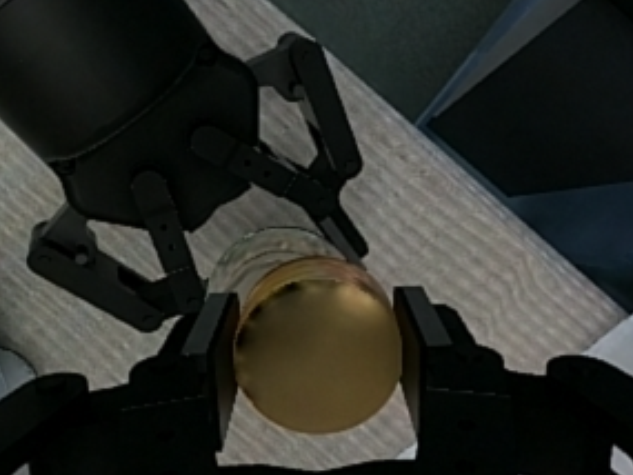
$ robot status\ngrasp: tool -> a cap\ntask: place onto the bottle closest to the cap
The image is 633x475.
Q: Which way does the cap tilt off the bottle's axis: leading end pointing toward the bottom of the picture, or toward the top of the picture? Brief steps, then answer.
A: Leading end at (317, 329)
10 mm back along its center line: (317, 346)
If it were straight, that would be at (318, 336)
The difference has a component of 9.7 px toward the bottom of the picture
At about 4.06 px/mm, that's 9.7 / 4.06 = 2.4 mm
Its back end leans asin(2.4 / 10) = 14° that way, so its leading end points toward the top of the picture
So: up
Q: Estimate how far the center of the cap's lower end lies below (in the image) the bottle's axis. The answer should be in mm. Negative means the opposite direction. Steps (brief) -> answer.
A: Leading end at (317, 329), bottle at (278, 321)
Gap along the axis ≈ 12.4 mm
Pushed straight on, it lands at (316, 322)
Its miss has a component of 0.7 px toward the bottom of the picture
Scale that way ≈ 3.54 px/mm
Offset = 0.7 / 3.54 = 0.2 mm
So: +0.2
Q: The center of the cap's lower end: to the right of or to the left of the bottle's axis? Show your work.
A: Leading end at (317, 329), bottle at (278, 321)
Gap along the axis ≈ 12.4 mm
Pushed straight on, it lands at (316, 322)
Its miss has a component of 38.5 px right
Scale that way ≈ 3.56 px/mm
Offset = 38.5 / 3.56 = 10.8 mm
So: right
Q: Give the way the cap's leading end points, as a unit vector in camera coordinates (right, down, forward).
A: [0.00, -0.26, 0.97]
